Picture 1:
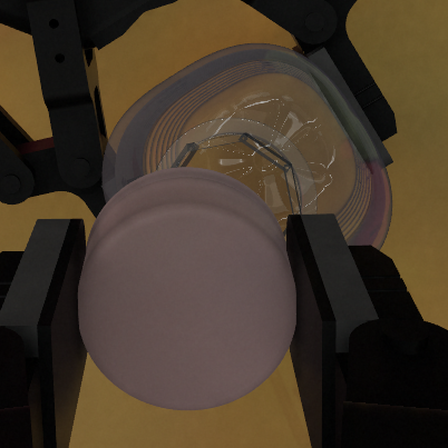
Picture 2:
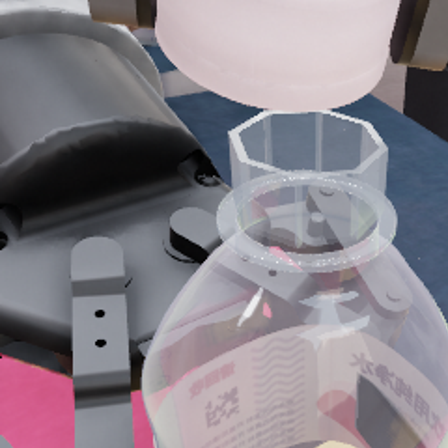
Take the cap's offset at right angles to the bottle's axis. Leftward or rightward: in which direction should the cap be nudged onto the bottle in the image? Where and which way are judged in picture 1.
Rightward
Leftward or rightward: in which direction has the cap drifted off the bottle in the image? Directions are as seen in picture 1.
Leftward
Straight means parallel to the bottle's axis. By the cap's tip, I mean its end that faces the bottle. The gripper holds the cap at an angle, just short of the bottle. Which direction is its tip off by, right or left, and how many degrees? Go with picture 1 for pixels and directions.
Left, 7 degrees
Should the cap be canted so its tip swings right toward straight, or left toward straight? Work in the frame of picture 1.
Right
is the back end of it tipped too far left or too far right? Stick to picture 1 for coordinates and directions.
right
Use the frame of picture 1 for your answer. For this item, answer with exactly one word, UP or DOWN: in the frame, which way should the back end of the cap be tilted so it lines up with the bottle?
UP
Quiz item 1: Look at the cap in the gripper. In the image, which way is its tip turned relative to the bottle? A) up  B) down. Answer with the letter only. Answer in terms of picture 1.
A
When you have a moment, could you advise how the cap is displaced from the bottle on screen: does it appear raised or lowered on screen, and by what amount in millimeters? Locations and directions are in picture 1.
Lowered, 7.2 mm
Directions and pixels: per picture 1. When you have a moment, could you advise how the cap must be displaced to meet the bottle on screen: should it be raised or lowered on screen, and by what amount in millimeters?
Raised, 7.2 mm
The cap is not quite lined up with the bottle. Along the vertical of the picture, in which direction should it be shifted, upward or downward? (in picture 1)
Upward
